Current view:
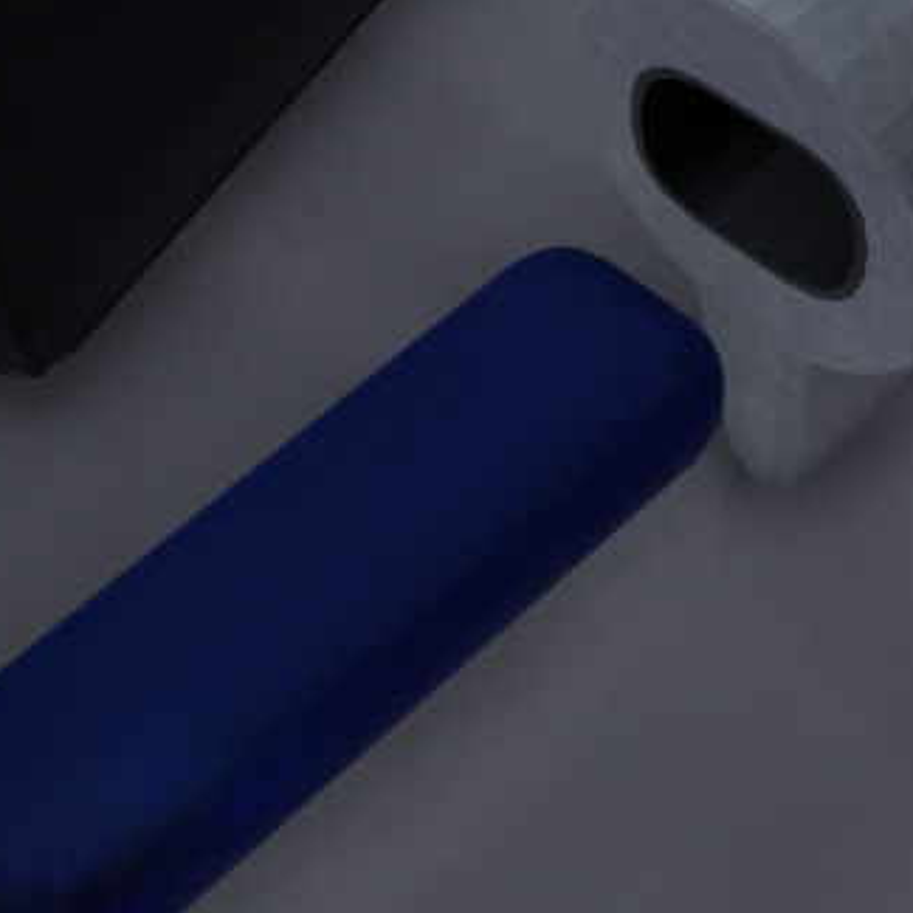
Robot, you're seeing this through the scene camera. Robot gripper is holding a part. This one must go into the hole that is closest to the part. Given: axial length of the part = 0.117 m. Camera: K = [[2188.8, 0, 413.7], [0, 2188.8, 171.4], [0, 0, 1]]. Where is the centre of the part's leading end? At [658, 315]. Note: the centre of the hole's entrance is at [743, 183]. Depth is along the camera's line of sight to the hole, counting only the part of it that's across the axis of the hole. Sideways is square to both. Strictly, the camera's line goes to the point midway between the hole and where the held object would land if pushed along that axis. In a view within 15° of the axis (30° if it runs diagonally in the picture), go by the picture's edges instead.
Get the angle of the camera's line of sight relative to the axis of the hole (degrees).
62 deg

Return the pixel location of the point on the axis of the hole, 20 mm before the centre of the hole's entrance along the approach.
[536, 359]

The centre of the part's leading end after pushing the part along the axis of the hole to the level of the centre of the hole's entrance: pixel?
[744, 241]

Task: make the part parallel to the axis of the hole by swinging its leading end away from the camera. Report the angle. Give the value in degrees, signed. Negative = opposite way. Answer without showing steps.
-1

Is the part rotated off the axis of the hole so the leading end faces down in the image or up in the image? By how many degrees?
down, 1 deg

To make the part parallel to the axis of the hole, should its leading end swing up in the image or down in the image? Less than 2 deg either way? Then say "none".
none

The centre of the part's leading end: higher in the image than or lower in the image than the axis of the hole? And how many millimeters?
lower, 3 mm

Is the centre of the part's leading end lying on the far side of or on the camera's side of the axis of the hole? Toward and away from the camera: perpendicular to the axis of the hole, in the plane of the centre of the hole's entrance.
far side

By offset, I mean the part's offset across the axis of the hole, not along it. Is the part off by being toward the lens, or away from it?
Away from the lens, 6 mm.
